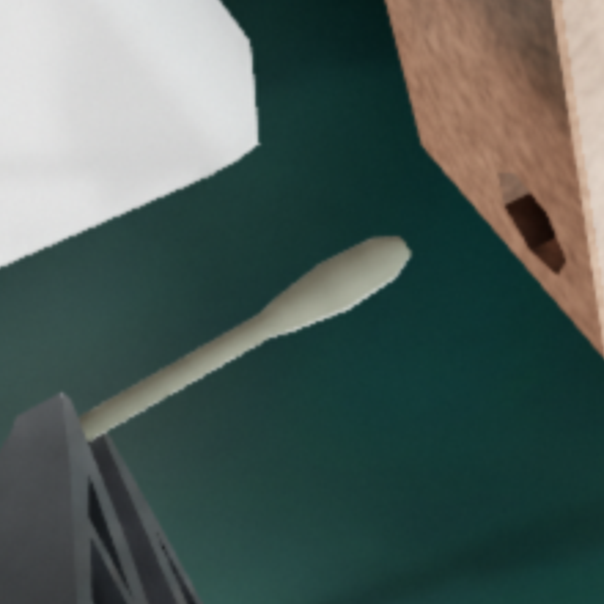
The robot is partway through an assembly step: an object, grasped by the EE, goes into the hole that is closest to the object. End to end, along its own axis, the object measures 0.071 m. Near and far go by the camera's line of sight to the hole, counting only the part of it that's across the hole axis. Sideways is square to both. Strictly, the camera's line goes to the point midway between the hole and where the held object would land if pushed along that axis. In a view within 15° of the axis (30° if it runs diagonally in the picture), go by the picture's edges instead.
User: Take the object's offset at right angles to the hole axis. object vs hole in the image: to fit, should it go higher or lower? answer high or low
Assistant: low
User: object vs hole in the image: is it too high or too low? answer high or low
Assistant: high
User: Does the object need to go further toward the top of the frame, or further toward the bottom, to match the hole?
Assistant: Further toward the bottom
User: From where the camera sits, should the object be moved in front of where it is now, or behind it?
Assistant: behind
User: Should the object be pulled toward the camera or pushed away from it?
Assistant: pushed
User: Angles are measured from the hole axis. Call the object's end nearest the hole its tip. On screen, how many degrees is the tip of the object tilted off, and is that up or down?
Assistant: 4°, up
